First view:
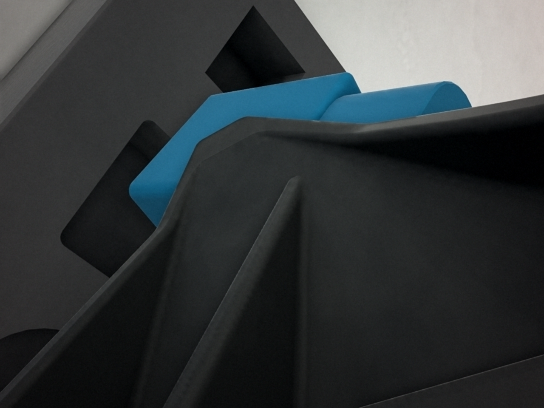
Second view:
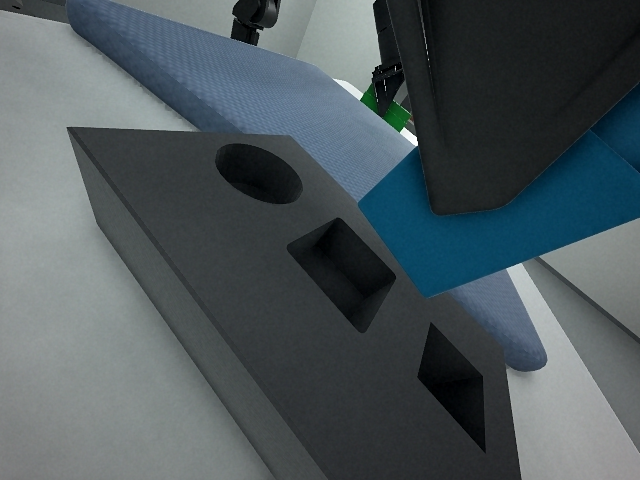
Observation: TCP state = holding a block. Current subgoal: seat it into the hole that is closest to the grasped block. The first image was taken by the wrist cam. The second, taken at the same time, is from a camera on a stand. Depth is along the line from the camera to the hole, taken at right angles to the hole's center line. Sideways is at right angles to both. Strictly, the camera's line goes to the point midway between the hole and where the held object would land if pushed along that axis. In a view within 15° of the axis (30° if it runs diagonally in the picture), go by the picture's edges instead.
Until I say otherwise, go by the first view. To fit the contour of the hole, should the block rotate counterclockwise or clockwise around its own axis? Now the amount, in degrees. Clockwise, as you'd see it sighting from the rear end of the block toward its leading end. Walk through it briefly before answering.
Across its leading end, its midline runs from (171, 137) to (249, 241)
Matched to the hole, that would run from (165, 145) to (254, 233)
So it's rolled about 9° clockwise
Final answer: 9 degrees counterclockwise

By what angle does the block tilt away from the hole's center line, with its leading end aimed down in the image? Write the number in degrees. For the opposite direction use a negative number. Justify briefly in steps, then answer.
Leading end at (213, 192)
10 mm back along its center line: (243, 192)
If it were straight, that would be at (240, 194)
The difference has a component of 2.2 px up in the image
At about 4.67 px/mm, that's 2.2 / 4.67 = 0.5 mm
Its rear end leans asin(0.5 / 10) = 3° that way, so its leading end points down in the image
Final answer: 3

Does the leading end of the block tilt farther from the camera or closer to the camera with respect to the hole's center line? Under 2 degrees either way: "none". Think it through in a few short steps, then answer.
If it were straight, the block would be seen about 35° from end-on
It's seen about 40° from end-on
Its rear end leans 40 - 35 = 5° farther from the camera, so its leading end points closer to the camera
Final answer: Closer

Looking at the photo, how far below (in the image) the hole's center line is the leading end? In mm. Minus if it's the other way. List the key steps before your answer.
Leading end at (213, 192), hole at (159, 220)
Gap along the axis ≈ 23.6 mm
Pushed straight in, it lands at (160, 190)
Its miss has a component of 30.8 px up in the image
Scale that way ≈ 3.89 px/mm
Offset = 30.8 / 3.89 = 7.9 mm
Final answer: -7.9
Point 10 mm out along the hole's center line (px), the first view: (179, 223)
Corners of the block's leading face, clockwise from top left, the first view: (213, 91), (282, 194), (212, 294), (123, 190)
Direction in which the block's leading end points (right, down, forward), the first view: [-0.72, 0.00, 0.70]
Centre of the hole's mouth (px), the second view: (348, 263)
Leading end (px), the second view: (409, 235)
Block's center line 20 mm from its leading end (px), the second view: (472, 194)
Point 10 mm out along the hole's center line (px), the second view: (364, 249)
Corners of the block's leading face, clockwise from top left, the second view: (354, 202), (399, 192), (453, 260), (425, 301)
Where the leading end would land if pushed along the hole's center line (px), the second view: (364, 270)

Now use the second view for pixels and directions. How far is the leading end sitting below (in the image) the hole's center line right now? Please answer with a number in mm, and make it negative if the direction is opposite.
6.1
